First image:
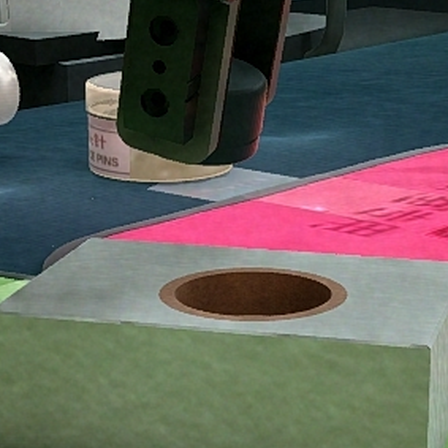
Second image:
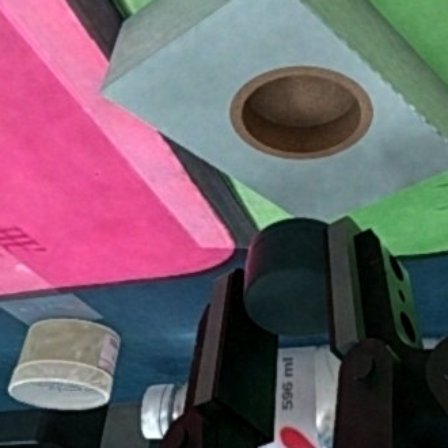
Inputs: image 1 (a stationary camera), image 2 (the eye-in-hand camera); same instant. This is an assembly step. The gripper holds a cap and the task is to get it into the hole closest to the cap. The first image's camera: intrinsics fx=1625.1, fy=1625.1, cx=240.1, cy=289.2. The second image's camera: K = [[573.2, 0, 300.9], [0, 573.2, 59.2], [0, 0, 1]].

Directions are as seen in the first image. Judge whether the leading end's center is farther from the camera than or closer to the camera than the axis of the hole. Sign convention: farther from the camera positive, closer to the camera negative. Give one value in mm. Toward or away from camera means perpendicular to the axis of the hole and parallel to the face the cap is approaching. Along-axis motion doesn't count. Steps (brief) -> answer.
The first image: leading end at (193, 142), hole at (253, 293)
The second image: leading end at (300, 252), hole at (301, 116)
Let g be the gap along the axis, d the offset away from the first image's camera, and s the offset to the right in the first image
s ≈ -13.3 mm
In the first image it looks 34.5 mm out along the axis: 0.96 g + 0.28 d + 0.01 s = 34.5
In the second image it looks -0.5 mm across the axis (right is positive): -0.58 d - 0.81 s = -0.5
Solving: g = 30.4 mm, d = 19.4 mm
=> 19.4
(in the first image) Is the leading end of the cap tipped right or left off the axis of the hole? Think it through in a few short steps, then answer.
Leading end at (193, 142)
10 mm back along its center line: (199, 101)
If it were straight, that would be at (193, 98)
The difference has a component of 6.4 px right
At about 4.41 px/mm, that's 6.4 / 4.41 = 1.5 mm
Its tail end leans asin(1.5 / 10) = 9° that way, so its leading end points left
=> left
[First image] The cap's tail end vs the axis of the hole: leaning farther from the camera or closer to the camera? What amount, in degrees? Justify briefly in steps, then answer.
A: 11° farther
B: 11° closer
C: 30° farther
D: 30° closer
If it were straight, the cap would be seen about 79° from end-on
It's seen about 68° from end-on
Its tail end leans 79 - 68 = 11° closer to the camera, so its leading end points farther from the camera
=> B
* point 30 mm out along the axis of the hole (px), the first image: (253, 160)
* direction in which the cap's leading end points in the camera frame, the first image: [-0.15, 0.88, 0.45]
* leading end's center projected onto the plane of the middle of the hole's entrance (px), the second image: (300, 164)
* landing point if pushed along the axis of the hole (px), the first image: (194, 269)
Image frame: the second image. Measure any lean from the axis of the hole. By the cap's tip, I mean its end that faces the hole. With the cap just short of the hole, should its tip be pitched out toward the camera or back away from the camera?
Out toward the camera
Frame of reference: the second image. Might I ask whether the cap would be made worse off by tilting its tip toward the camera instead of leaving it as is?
No
